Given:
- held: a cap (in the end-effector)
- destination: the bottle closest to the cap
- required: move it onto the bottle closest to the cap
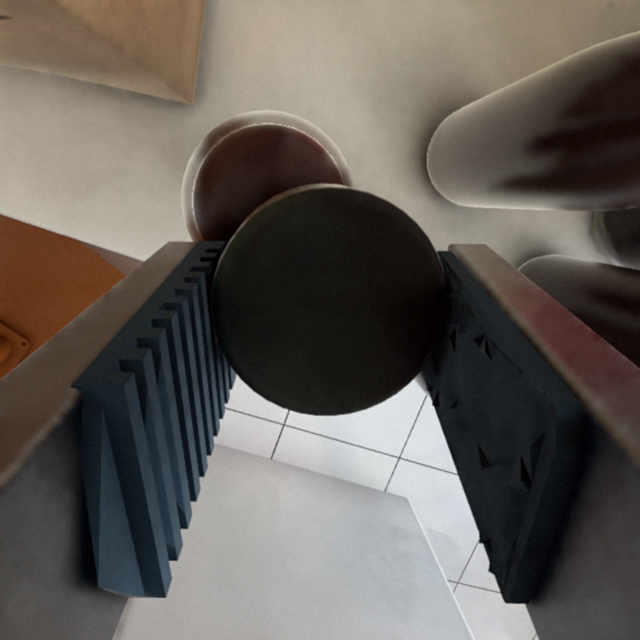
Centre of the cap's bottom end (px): (322, 285)
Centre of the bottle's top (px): (270, 206)
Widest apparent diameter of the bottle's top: 137 px
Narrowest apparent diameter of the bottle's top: 132 px
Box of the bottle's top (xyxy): [203, 136, 336, 272]
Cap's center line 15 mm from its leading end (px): (332, 312)
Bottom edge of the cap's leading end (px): (321, 375)
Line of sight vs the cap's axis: 14°
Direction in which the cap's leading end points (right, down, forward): [-0.08, -0.30, 0.95]
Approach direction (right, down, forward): [-0.10, -0.25, 0.96]
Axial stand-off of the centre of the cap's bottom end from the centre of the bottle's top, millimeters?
Unclear when looking along the axis: probably 0 to 11 mm. A side view would help.
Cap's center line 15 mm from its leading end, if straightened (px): (334, 305)
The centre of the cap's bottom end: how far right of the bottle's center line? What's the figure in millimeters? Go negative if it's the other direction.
+8
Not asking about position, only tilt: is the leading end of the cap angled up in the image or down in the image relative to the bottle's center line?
Up
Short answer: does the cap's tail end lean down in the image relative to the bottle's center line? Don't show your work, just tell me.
Yes
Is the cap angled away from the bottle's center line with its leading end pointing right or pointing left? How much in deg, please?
Right, 1°
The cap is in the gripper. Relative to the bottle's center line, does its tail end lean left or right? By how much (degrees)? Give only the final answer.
Left, 1°
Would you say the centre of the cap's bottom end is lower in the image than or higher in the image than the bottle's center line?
Lower
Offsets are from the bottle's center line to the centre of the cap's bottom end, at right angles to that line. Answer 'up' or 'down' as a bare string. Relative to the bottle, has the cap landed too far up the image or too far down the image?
down
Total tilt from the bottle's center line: 3°
